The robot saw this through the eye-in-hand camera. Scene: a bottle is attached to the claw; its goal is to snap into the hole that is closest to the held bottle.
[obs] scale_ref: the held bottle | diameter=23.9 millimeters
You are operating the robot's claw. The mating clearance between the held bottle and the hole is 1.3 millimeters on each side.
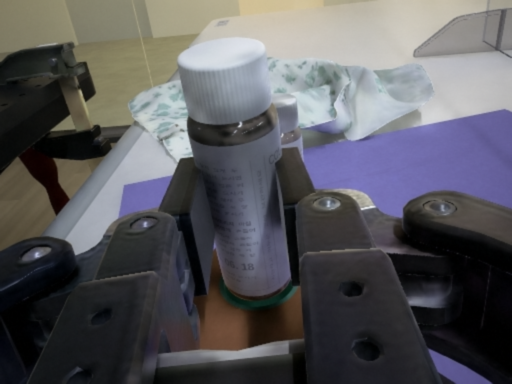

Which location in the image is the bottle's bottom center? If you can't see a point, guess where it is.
[258, 275]
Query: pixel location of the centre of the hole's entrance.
[259, 279]
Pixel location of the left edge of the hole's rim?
[223, 284]
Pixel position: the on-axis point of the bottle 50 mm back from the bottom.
[237, 152]
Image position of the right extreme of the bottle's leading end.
[291, 270]
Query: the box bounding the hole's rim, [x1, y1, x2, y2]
[223, 256, 295, 306]
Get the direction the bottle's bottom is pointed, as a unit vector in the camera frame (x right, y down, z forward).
[0.12, 0.79, 0.60]
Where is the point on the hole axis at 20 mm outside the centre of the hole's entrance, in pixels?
[253, 236]
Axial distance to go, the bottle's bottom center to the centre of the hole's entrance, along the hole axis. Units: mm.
7.7 mm
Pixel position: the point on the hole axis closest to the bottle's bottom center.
[256, 263]
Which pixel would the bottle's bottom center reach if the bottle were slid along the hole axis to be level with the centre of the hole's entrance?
[260, 291]
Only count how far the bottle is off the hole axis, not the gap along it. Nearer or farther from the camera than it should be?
nearer
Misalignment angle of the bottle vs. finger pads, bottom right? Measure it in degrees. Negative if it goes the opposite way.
0.5
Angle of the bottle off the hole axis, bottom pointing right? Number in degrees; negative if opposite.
0.8
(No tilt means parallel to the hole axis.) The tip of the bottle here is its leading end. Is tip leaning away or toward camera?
away
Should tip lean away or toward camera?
toward
